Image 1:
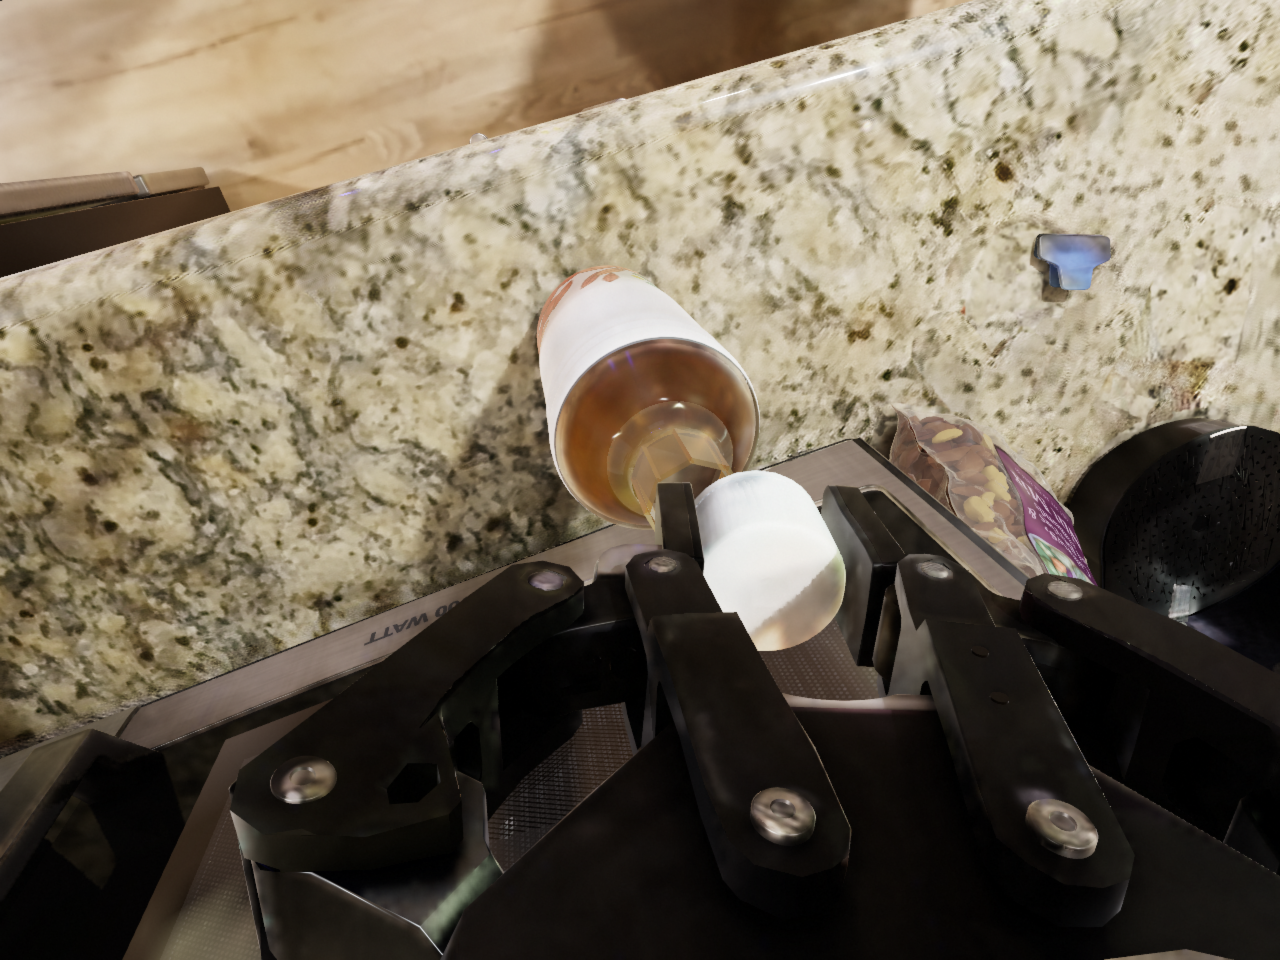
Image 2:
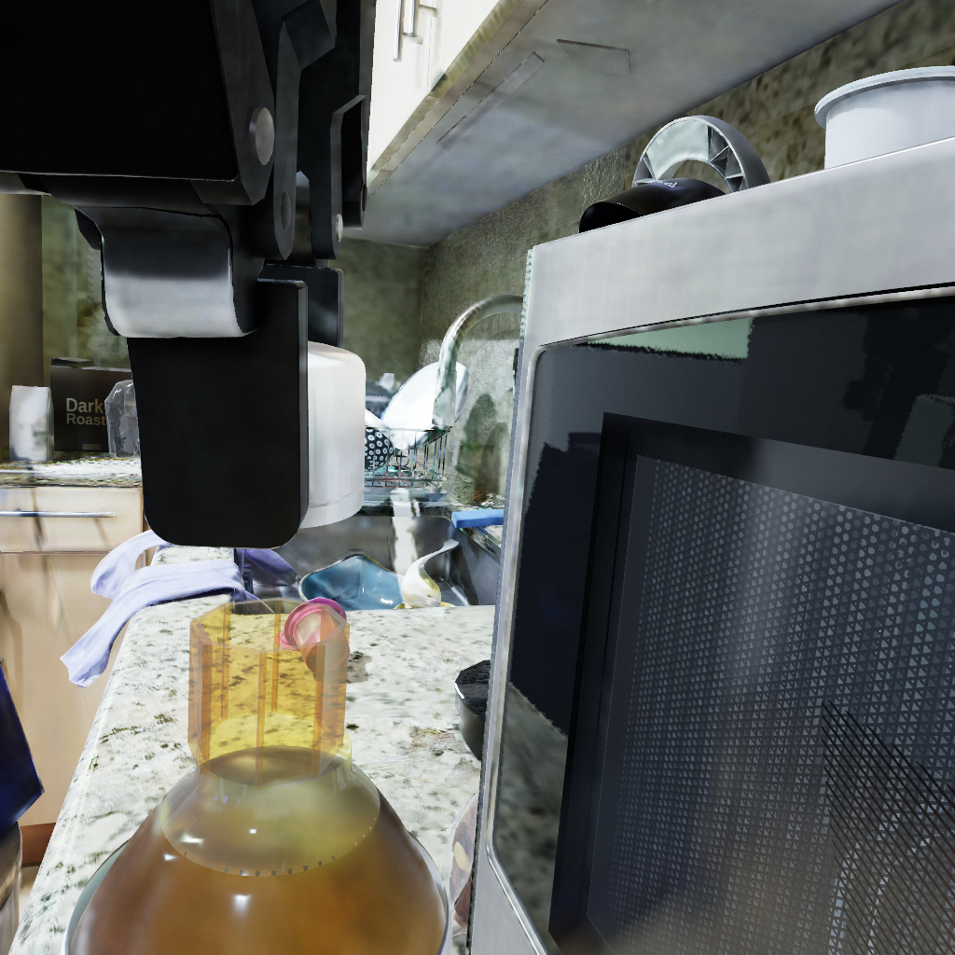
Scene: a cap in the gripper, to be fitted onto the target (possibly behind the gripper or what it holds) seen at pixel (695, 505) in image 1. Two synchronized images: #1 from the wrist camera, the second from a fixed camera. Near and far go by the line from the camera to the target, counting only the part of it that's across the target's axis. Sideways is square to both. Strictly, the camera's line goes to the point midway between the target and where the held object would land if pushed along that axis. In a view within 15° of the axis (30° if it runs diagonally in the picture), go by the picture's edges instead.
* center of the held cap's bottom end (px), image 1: [751, 533]
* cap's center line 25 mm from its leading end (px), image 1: [769, 597]
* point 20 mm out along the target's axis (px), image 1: [716, 544]
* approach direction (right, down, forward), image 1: [-0.16, -0.39, 0.91]
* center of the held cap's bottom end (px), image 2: [273, 495]
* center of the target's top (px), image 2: [271, 622]
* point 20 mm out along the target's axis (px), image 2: [275, 503]
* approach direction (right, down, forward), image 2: [-0.08, 0.98, 0.15]
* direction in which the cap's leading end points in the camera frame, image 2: [-0.13, 0.94, 0.30]
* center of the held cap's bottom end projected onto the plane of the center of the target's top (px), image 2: [269, 605]
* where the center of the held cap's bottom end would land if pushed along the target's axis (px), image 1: [727, 495]
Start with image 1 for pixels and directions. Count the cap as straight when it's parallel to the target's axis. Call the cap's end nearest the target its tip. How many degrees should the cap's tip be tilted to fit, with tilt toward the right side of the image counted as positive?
-9°
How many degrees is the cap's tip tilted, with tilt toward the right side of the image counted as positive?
9°
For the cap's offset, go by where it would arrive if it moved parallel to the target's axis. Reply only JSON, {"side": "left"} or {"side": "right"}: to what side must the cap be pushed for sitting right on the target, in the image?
{"side": "left"}
